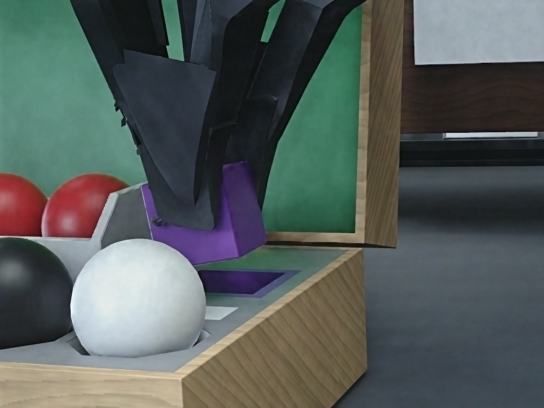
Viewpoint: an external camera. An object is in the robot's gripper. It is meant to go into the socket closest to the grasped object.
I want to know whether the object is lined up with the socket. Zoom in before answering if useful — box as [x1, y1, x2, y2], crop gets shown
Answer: [80, 108, 380, 408]
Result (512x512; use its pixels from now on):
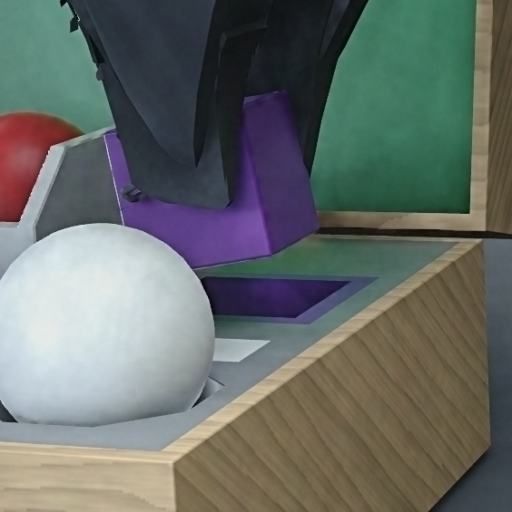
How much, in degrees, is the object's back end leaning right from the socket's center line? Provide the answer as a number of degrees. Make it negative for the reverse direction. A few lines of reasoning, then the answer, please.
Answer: Leading end at (229, 254)
10 mm back along its center line: (215, 189)
If it were straight, that would be at (226, 188)
The difference has a component of 10.6 px left
At about 6.79 px/mm, that's 10.6 / 6.79 = 1.6 mm
Its back end leans asin(1.6 / 10) = 9° that way, so its leading end points right
So: -9
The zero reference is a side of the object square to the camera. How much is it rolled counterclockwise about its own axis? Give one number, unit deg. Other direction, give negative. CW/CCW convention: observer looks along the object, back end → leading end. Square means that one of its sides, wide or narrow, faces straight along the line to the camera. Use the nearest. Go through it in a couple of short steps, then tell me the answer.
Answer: Across its leading end, its midline runs from (162, 265) to (298, 243)
Square to the camera, that would run from (156, 270) to (302, 239)
So it's rolled about 22° clockwise
So: -22
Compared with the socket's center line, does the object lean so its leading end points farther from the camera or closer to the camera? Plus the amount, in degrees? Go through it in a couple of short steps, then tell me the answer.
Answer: If it were straight, the object would be seen about 79° from end-on
It's seen about 83° from end-on
Its back end leans 83 - 79 = 4° farther from the camera, so its leading end points closer to the camera
So: Closer, 4°
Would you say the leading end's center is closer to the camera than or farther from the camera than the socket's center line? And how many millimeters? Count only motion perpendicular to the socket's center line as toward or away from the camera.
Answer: Closer, 12.3 mm
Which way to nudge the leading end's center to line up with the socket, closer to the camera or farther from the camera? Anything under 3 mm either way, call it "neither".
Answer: Farther
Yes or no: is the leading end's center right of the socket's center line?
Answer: No
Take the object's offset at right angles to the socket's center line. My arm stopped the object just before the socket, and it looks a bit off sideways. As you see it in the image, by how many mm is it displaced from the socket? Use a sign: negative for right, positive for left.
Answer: +2.5 mm
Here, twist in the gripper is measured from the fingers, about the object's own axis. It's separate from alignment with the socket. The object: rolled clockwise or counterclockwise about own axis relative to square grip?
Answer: Counterclockwise
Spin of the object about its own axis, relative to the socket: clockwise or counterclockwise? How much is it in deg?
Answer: Counterclockwise, 3°
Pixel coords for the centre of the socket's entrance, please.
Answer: (248, 296)
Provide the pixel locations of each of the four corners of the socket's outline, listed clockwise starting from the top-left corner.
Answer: (139, 311), (208, 276), (353, 281), (292, 318)
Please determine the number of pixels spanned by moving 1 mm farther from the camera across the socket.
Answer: 1.4
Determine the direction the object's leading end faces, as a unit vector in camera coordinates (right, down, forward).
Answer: [0.20, 0.98, 0.08]
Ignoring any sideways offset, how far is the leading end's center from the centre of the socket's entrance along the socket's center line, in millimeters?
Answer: 9.2 mm
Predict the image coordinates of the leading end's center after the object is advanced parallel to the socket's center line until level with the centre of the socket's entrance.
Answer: (232, 315)
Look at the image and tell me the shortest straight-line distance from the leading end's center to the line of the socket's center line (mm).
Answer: 12.5 mm
